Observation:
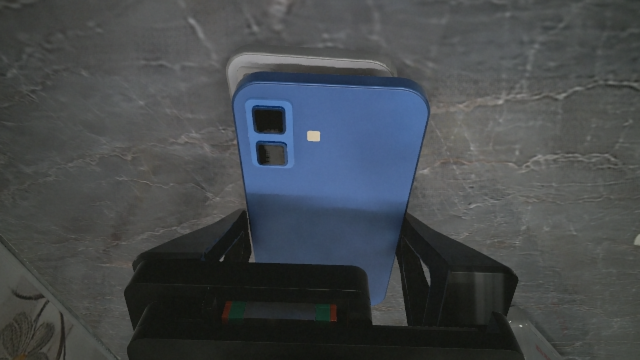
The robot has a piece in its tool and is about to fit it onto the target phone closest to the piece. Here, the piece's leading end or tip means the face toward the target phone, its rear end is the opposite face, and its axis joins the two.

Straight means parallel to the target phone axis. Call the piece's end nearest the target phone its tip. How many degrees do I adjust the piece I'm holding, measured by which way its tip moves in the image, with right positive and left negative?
3°
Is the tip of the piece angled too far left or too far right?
Too far left
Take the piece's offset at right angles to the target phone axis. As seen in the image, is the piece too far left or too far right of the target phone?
Too far right
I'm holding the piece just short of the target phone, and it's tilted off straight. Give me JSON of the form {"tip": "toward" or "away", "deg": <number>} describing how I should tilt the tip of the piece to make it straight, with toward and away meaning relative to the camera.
{"tip": "toward", "deg": 4}
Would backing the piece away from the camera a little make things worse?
No
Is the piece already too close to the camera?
Yes
